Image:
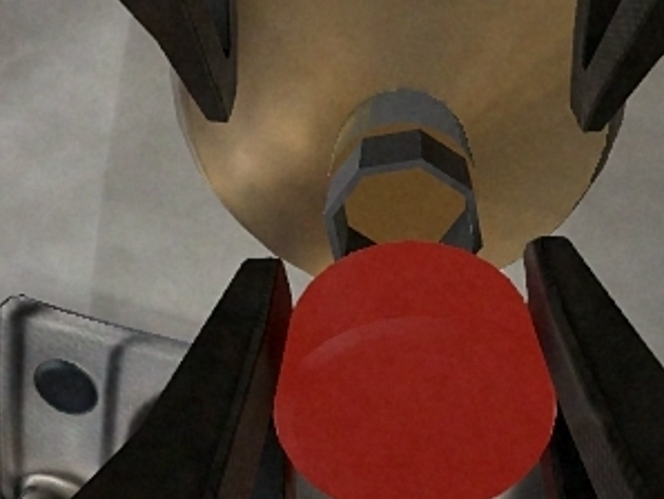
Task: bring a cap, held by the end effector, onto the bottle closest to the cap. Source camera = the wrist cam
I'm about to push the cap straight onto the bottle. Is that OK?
No. Move the cap 0.0025 m toward the viewer. Then slide it straight on.
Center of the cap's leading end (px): (410, 338)
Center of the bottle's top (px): (404, 232)
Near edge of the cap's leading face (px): (406, 235)
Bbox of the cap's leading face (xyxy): [291, 235, 529, 426]
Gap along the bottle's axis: 0.0293 m
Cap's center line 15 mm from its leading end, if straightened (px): (413, 404)
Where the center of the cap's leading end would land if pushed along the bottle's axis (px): (406, 245)
